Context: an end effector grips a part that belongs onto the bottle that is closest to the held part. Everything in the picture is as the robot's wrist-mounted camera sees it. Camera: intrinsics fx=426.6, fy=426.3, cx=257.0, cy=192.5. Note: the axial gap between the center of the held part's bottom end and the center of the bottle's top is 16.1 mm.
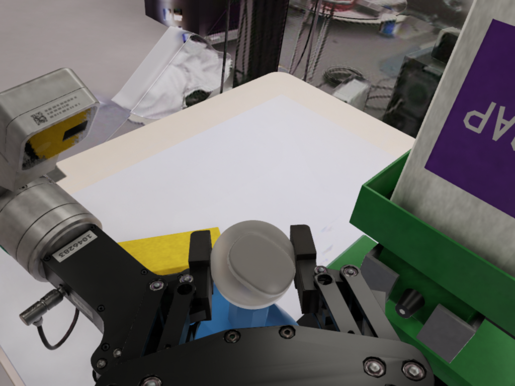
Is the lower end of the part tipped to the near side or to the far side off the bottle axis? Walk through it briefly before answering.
If it were straight, the part would be seen about 38° from end-on
It's seen about 11° from end-on
Its tail end leans 38 - 11 = 27° to the near side, so its lower end points to the far side
=> far side
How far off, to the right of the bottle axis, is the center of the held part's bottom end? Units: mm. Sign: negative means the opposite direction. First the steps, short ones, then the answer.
Lower end at (252, 267), bottle at (251, 293)
Gap along the axis ≈ 16.1 mm
Pushed straight on, it lands at (249, 290)
Its miss has a component of 2.1 px left
Scale that way ≈ 2.29 px/mm
Offset = 2.1 / 2.29 = 0.9 mm
=> -0.9
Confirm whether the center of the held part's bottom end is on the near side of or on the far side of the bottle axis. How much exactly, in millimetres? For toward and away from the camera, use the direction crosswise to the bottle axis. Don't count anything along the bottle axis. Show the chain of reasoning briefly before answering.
Lower end at (252, 267), bottle at (251, 293)
Gap along the axis ≈ 16.1 mm
Pushed straight on, it lands at (249, 290)
Its miss has a component of 2.9 px to the far side
Scale that way ≈ 1.92 px/mm
Offset = 2.9 / 1.92 = 1.5 mm
=> 1.5 mm to the far side
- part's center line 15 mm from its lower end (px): (253, 260)
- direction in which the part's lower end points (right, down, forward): [-0.02, 0.35, 0.94]
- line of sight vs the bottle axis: 35°
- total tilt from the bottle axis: 28°
